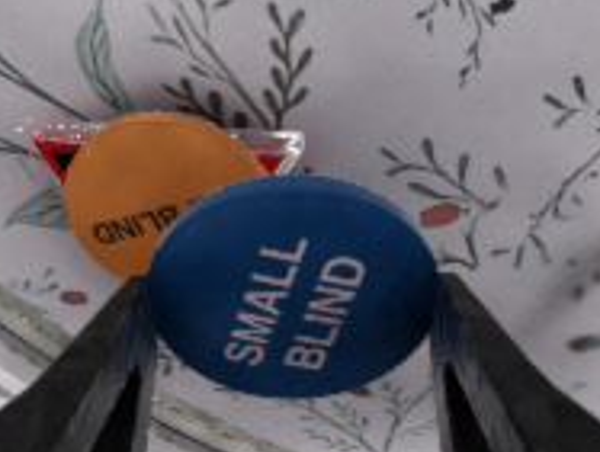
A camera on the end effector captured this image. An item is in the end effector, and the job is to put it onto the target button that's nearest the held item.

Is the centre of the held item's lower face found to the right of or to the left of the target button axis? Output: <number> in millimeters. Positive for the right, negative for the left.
27
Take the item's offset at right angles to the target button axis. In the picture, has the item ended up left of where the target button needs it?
No
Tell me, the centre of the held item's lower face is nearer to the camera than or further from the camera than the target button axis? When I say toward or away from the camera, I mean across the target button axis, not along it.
nearer
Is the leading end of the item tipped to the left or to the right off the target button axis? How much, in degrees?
1° left
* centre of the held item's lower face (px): [293, 290]
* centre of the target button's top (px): [166, 218]
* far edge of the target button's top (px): [154, 295]
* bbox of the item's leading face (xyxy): [152, 171, 434, 380]
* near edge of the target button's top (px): [180, 124]
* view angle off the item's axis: 40°
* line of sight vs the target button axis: 37°
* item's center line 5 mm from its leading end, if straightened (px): [292, 309]
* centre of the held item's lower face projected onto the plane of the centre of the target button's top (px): [296, 199]
